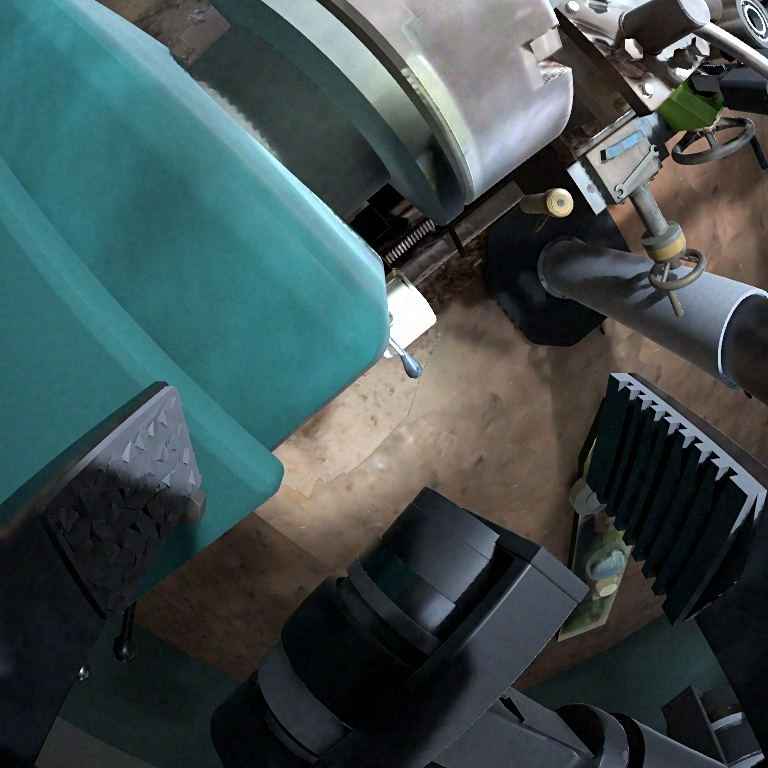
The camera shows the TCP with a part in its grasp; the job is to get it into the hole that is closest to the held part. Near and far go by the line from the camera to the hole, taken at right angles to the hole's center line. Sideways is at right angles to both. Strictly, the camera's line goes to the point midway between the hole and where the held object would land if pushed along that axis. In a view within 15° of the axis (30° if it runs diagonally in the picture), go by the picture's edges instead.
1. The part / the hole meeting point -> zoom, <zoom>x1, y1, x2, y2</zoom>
<zoom>650, 50, 750, 150</zoom>
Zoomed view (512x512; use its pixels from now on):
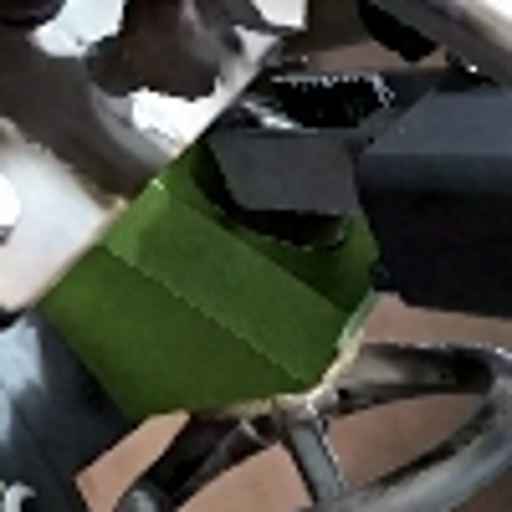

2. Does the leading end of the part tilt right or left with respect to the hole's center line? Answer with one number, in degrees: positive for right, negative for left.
4.2

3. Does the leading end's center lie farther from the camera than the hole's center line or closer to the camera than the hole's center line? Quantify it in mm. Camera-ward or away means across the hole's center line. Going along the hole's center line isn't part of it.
Can't tell exactly from this view: probably between 17 mm closer and 2 mm closer. A closer look or another angle would help.

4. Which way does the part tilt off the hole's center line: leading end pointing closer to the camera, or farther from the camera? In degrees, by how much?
closer, 1.1 degrees
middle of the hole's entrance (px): (271, 186)
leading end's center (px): (265, 196)
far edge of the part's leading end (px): (279, 162)
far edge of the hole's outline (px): (287, 148)
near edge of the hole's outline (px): (255, 226)
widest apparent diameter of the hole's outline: 189 px
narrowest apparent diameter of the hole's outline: 83 px
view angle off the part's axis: 59.8 degrees
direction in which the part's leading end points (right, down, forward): [0.31, 0.22, 0.93]
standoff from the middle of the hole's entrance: 3 mm
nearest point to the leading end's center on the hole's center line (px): (274, 179)
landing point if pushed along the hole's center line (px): (262, 203)
